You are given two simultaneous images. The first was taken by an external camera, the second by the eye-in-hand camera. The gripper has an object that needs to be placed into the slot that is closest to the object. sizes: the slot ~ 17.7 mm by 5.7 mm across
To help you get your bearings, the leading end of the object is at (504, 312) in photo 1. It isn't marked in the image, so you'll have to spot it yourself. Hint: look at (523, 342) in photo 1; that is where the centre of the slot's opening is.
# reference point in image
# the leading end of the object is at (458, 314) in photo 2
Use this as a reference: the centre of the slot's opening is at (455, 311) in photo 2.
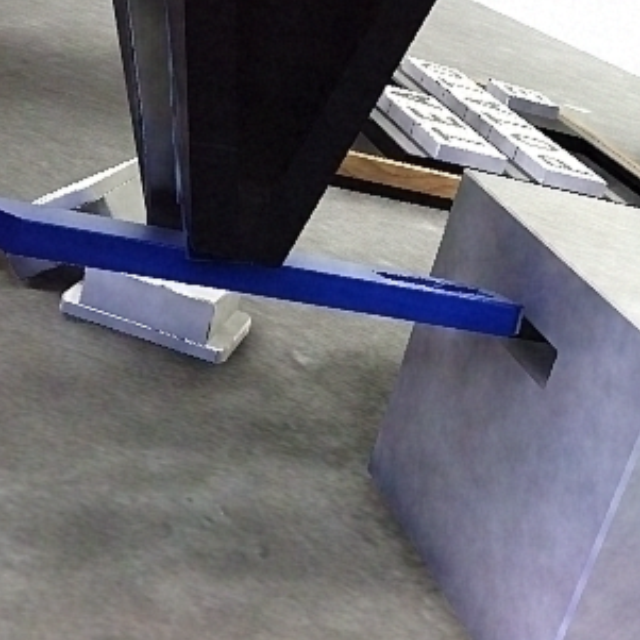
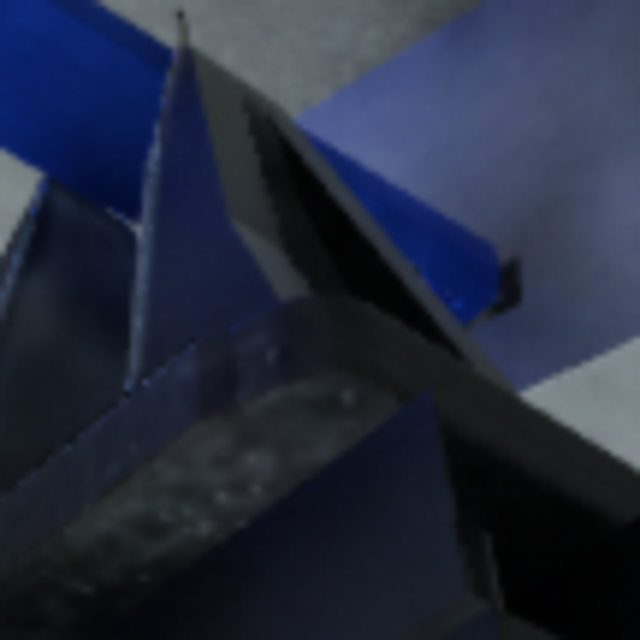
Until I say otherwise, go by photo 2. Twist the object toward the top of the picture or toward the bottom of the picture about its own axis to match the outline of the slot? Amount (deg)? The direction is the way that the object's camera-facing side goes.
12° down
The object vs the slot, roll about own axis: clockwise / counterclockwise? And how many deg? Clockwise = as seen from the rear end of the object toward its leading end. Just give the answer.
12° counterclockwise
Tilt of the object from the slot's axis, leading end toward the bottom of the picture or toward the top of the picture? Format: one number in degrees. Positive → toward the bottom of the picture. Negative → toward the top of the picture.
0
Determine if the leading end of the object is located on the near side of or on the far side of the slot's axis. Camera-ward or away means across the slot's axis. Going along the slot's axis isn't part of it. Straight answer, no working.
near side
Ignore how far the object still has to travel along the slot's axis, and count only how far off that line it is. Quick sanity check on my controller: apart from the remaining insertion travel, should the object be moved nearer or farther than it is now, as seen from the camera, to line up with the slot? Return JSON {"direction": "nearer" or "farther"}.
{"direction": "farther"}
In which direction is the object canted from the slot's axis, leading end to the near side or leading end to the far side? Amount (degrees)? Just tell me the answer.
0°
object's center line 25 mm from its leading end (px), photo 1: (329, 281)
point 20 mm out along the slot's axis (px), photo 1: (387, 319)
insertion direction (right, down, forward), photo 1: [0.86, 0.09, 0.50]
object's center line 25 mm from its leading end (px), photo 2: (275, 209)
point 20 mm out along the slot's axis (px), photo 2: (312, 233)
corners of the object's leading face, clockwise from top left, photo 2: (409, 333), (502, 263), (510, 293), (415, 363)
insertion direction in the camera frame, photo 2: [0.70, 0.48, 0.54]
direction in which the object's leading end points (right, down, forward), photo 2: [0.69, 0.48, 0.54]
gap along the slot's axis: 2.6 mm
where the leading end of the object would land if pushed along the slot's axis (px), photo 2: (476, 323)
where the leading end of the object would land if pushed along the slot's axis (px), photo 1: (521, 315)
